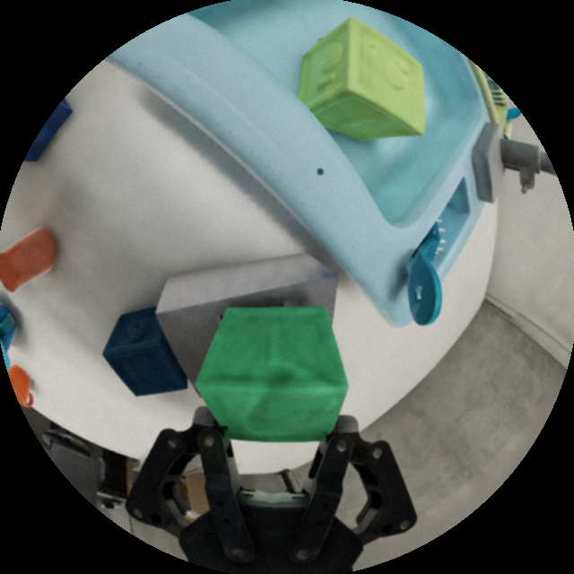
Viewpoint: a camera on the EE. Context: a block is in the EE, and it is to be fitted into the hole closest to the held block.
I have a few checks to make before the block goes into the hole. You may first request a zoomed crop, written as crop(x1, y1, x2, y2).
crop(130, 160, 390, 420)
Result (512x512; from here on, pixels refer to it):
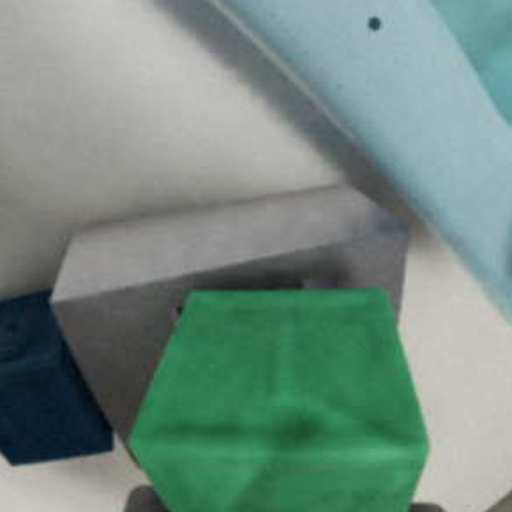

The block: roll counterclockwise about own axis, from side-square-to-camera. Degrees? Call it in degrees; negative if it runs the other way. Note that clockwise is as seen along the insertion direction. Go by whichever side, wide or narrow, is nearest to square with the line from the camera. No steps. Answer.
5

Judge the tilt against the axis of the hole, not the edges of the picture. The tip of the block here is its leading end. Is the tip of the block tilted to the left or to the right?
The tip is tilted to the right.

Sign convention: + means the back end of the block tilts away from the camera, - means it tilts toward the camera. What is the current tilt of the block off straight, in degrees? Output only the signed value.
-7

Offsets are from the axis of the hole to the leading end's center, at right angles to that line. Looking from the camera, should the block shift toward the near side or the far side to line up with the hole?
Far side

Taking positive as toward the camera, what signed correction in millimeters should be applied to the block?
-10.3 mm
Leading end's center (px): [291, 361]
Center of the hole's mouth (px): [261, 352]
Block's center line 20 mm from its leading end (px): [289, 409]
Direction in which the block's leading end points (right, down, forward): [0.00, -0.45, 0.89]
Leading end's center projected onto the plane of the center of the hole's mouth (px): [273, 324]
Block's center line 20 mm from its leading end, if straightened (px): [315, 407]
